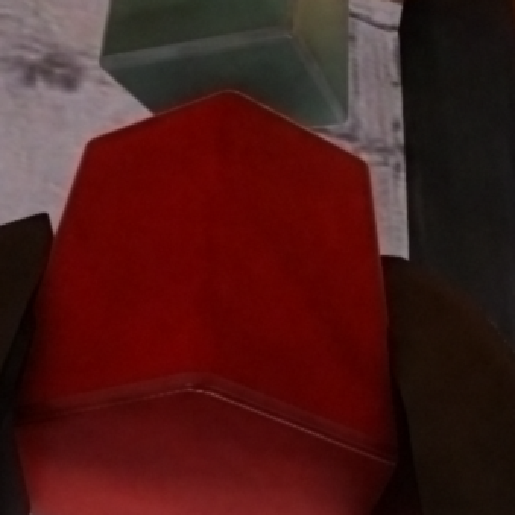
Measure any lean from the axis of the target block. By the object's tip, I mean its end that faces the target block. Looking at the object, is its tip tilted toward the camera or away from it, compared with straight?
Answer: away
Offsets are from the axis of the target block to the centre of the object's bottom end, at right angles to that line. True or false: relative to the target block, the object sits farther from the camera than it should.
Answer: True
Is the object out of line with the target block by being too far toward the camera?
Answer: No
